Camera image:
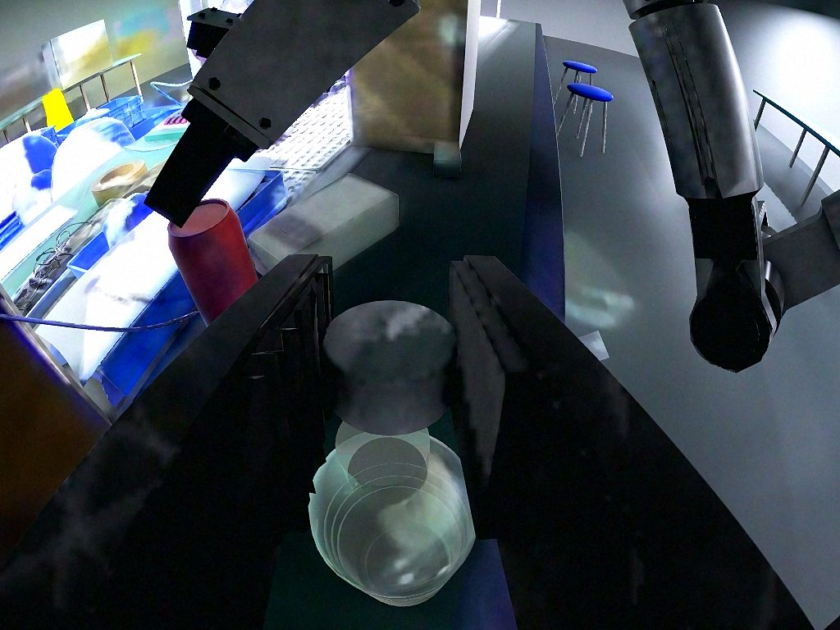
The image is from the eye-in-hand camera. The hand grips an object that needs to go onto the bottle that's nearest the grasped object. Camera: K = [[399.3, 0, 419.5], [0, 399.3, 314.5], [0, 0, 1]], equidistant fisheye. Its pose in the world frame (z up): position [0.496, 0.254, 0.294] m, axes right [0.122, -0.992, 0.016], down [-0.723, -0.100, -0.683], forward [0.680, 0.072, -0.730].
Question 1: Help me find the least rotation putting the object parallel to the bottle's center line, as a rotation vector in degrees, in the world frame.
[0, -13, 0]
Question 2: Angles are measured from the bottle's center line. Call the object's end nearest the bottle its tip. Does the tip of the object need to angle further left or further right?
Further right
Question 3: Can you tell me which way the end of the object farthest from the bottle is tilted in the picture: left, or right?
Right
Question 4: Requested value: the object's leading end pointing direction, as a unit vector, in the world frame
[-0.23, 0.00, -0.97]
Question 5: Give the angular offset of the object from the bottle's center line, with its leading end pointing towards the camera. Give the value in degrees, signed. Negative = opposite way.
13
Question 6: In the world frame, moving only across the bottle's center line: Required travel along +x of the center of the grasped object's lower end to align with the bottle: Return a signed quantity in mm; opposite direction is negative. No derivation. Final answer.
-3.7
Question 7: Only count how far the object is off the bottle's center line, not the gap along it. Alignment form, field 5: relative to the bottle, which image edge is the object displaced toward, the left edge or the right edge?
Right edge
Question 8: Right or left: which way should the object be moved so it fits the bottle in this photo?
left
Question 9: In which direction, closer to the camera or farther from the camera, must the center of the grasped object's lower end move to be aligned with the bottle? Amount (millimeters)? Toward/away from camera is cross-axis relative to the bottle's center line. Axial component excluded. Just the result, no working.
Closer, 3.0 mm
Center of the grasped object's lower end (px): [390, 390]
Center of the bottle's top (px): [382, 441]
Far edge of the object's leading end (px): [384, 351]
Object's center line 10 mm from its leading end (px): [389, 351]
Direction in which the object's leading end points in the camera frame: [-0.04, 0.83, 0.55]
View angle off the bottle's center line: 25°
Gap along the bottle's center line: 16.8 mm
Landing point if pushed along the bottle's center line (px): [393, 428]
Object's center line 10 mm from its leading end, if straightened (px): [387, 360]
